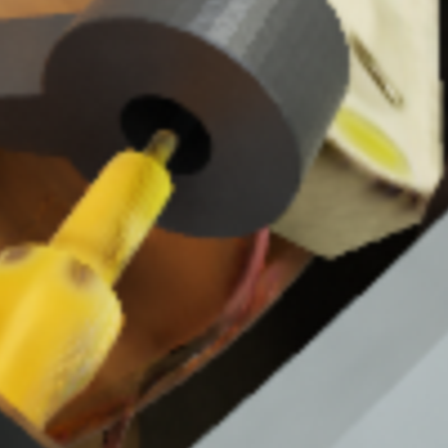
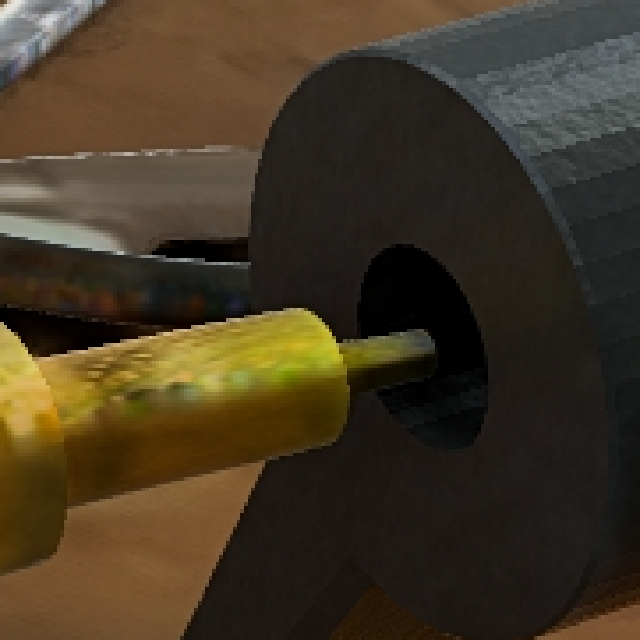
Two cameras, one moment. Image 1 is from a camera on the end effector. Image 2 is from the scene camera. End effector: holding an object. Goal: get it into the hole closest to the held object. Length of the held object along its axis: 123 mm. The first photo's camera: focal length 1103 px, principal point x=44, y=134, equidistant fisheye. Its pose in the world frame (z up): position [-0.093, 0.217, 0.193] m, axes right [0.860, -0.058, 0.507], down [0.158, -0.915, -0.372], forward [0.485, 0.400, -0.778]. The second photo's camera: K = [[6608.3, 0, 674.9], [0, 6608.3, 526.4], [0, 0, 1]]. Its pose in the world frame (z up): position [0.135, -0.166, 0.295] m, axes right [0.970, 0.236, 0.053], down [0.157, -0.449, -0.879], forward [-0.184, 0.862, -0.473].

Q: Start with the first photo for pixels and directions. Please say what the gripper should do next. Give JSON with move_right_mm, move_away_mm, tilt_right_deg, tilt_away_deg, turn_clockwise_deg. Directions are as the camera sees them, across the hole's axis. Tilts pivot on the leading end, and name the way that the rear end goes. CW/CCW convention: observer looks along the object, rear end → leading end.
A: {"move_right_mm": -0.5, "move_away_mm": -0.1, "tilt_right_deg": 0, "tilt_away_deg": 4, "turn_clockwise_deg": 0}
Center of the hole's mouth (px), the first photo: x=165, y=136
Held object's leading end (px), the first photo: x=166, y=139
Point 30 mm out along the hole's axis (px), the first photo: x=84, y=257
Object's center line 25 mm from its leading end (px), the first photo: x=104, y=232
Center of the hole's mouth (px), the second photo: x=422, y=350
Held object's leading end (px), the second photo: x=422, y=354
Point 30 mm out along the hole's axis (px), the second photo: x=110, y=444
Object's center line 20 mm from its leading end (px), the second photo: x=214, y=397
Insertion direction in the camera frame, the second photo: [0.78, -0.26, 0.57]
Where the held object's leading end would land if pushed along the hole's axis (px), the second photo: x=426, y=352
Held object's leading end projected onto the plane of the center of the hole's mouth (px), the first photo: x=167, y=138
